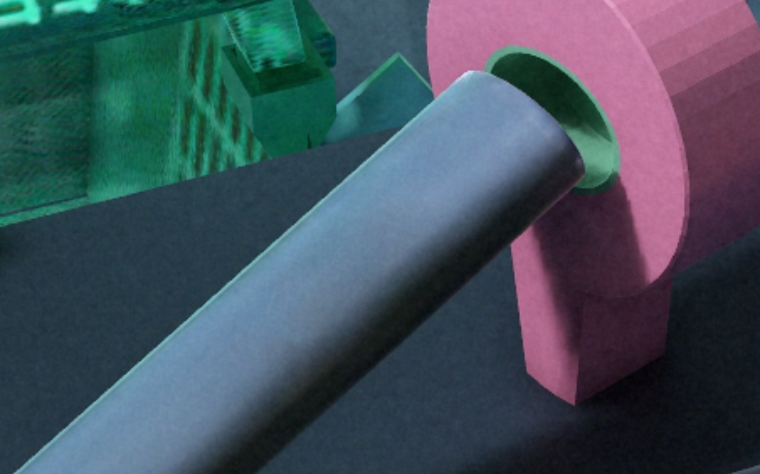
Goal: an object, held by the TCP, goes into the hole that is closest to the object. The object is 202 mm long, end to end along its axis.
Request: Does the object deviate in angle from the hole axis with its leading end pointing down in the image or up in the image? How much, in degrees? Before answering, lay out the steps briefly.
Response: Leading end at [523, 124]
50 mm back along its center line: [331, 297]
If it were straight, that would be at [314, 231]
The difference has a component of 67.6 px down in the image
At about 5.56 px/mm, that's 67.6 / 5.56 = 12.2 mm
Its rear end leans asin(12.2 / 50) = 14° that way, so its leading end points up in the image
So: up, 14°
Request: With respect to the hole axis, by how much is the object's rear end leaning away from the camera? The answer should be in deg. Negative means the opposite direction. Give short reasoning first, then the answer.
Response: If it were straight, the object would be seen about 57° from end-on
It's seen about 70° from end-on
Its rear end leans 70 - 57 = 13° farther from the camera, so its leading end points closer to the camera
So: 13
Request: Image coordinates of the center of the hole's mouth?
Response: [550, 120]
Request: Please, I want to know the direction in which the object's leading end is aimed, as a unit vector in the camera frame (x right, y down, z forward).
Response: [0.71, -0.64, 0.31]
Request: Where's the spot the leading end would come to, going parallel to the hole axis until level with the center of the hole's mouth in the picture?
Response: [549, 111]
